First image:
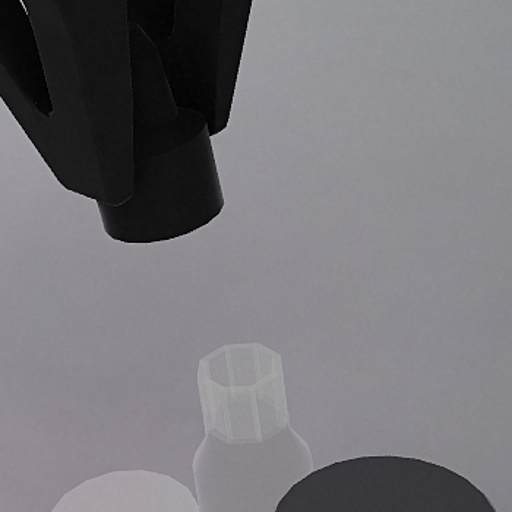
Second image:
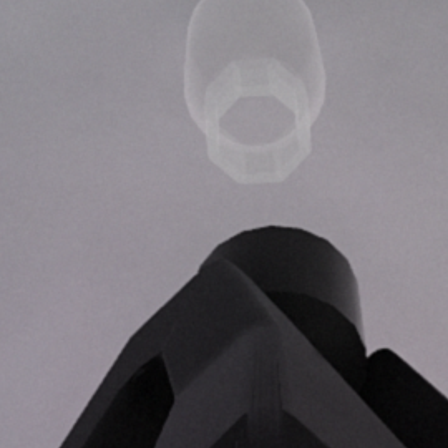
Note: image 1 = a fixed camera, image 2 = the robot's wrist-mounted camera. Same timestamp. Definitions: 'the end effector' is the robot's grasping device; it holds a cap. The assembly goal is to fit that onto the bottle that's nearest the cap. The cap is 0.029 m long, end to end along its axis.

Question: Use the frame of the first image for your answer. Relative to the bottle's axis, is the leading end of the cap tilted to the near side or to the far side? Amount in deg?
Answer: near side, 2°
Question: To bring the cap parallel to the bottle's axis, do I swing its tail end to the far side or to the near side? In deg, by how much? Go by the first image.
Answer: near side, 2°
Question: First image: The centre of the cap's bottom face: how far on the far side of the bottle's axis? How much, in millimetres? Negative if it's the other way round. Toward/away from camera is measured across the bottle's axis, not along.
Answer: +0.6
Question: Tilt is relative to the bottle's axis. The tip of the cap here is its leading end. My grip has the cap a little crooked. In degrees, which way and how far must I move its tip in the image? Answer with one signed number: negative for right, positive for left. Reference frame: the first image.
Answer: 5°
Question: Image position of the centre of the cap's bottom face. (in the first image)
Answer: (163, 213)
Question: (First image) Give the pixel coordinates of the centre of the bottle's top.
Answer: (238, 366)
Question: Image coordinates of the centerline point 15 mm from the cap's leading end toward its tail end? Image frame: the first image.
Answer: (140, 122)
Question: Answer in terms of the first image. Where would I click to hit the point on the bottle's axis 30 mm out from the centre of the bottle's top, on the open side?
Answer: (217, 201)
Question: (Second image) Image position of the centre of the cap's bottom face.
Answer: (275, 297)
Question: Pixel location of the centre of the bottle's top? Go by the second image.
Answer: (259, 135)
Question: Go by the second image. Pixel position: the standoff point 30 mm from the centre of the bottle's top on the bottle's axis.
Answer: (266, 234)
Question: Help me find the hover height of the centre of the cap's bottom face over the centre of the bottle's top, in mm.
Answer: 29.0 mm
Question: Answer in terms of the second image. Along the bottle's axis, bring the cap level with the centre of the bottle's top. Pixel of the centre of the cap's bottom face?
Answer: (267, 194)
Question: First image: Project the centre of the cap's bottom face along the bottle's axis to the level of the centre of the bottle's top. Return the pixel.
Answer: (188, 371)
